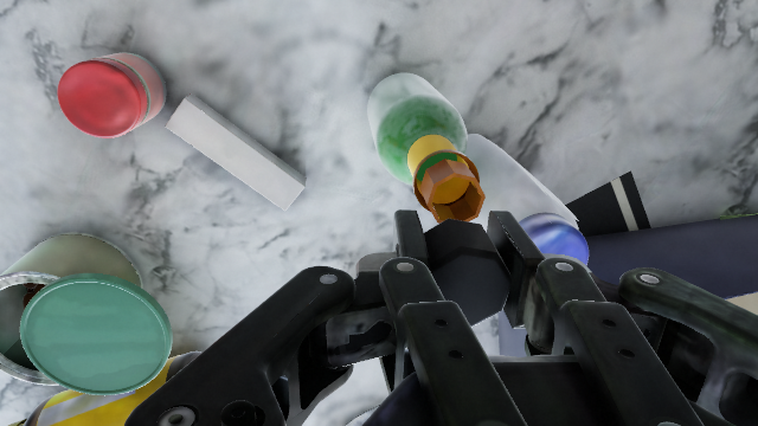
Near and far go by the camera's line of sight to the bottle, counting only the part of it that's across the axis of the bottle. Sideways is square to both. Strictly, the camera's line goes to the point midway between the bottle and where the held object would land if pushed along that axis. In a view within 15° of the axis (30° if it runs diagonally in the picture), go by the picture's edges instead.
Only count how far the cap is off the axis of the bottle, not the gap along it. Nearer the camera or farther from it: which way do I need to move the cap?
Nearer the camera.

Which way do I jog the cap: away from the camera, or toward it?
toward

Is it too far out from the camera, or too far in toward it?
Too far out from the camera, 1.4 mm.

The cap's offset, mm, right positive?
-9.4 mm

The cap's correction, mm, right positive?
9.4 mm
